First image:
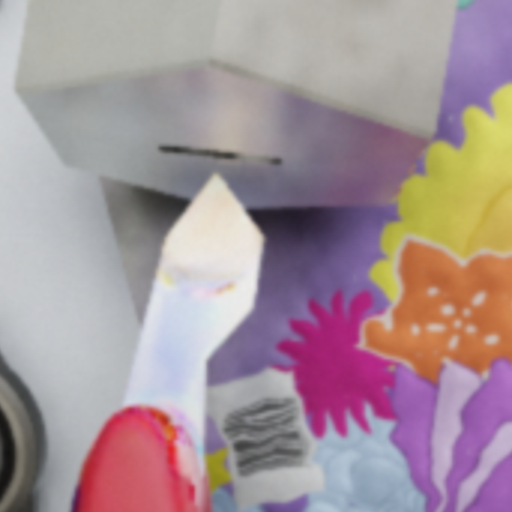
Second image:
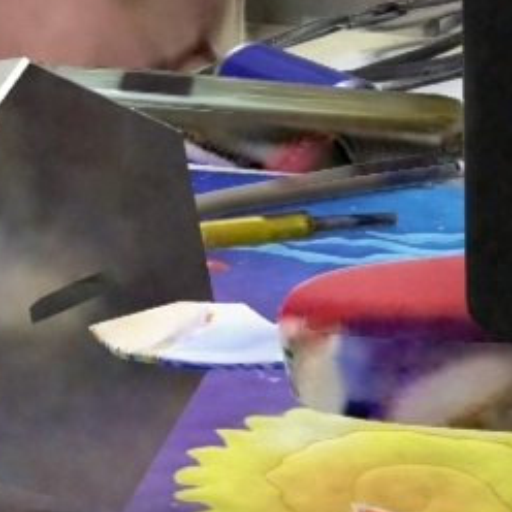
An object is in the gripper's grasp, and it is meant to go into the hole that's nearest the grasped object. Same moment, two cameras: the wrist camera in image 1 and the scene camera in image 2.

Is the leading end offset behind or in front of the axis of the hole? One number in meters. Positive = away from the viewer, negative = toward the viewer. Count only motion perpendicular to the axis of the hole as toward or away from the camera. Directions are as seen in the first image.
0.0042
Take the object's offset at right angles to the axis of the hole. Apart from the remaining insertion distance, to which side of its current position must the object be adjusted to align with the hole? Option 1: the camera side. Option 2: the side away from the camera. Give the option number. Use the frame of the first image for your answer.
1
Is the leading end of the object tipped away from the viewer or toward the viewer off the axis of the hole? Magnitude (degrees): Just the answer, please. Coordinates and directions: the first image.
toward, 1°
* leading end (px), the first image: (217, 173)
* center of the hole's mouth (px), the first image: (219, 154)
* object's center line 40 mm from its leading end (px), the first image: (189, 477)
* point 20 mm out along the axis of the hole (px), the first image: (192, 310)
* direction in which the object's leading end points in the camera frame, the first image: [0.09, -1.00, -0.01]
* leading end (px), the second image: (90, 329)
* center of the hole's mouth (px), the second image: (76, 293)
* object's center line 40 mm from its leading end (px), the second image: (401, 328)
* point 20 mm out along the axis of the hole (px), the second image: (212, 291)
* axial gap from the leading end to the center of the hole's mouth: 0.0012 m
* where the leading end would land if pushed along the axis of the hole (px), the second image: (82, 329)
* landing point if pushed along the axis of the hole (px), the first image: (218, 164)
